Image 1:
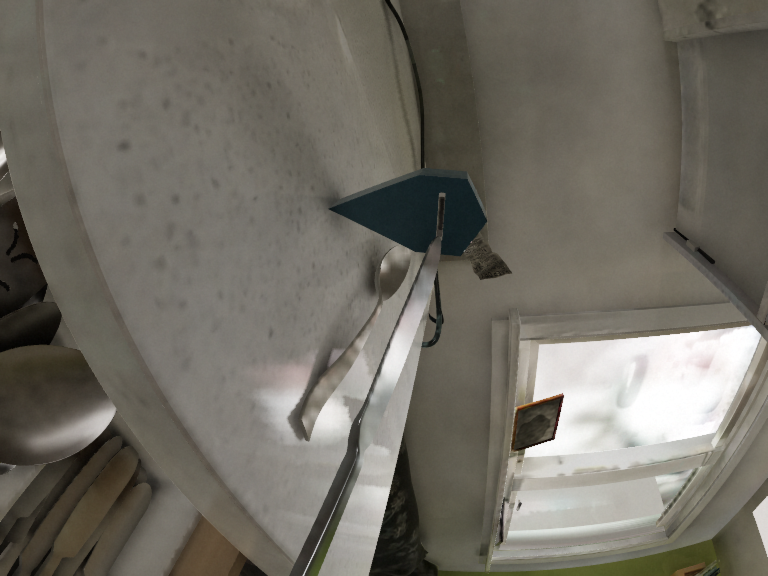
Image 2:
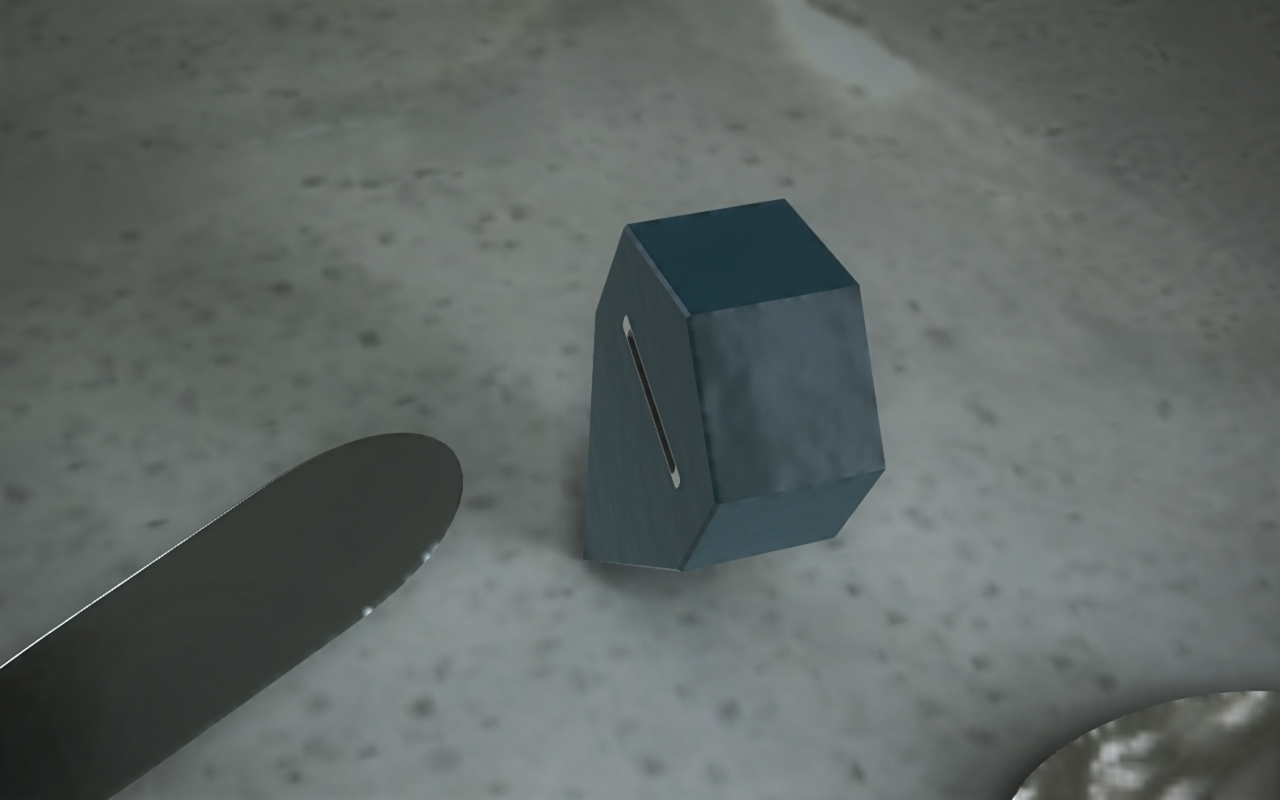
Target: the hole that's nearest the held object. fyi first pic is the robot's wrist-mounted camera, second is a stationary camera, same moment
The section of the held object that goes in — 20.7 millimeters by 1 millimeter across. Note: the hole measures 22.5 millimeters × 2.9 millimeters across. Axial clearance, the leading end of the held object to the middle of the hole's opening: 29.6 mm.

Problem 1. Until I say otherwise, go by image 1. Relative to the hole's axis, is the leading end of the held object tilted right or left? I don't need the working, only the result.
right
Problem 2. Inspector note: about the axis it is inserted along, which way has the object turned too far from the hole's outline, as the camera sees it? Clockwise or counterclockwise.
counterclockwise
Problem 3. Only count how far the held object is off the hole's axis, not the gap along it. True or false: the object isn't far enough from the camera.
False
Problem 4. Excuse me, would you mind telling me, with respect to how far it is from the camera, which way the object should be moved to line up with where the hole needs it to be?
Nearer the camera
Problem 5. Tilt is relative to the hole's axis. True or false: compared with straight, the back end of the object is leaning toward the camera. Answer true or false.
false
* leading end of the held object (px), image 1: (440, 241)
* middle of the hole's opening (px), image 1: (440, 217)
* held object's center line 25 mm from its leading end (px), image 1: (425, 280)
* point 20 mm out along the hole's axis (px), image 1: (438, 228)
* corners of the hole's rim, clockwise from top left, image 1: (439, 196), (444, 196), (441, 237), (436, 236)
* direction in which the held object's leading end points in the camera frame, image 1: [0.34, -0.73, 0.59]
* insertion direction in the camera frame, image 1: [0.20, -0.46, 0.86]
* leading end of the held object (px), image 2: (453, 452)
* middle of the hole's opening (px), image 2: (650, 400)
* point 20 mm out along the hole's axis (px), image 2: (514, 427)
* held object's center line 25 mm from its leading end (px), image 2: (298, 559)
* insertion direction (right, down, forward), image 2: [0.94, -0.18, 0.28]
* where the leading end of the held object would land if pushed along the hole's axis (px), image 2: (659, 412)
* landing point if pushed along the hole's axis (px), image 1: (443, 222)
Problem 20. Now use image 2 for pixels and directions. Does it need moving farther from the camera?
Yes.
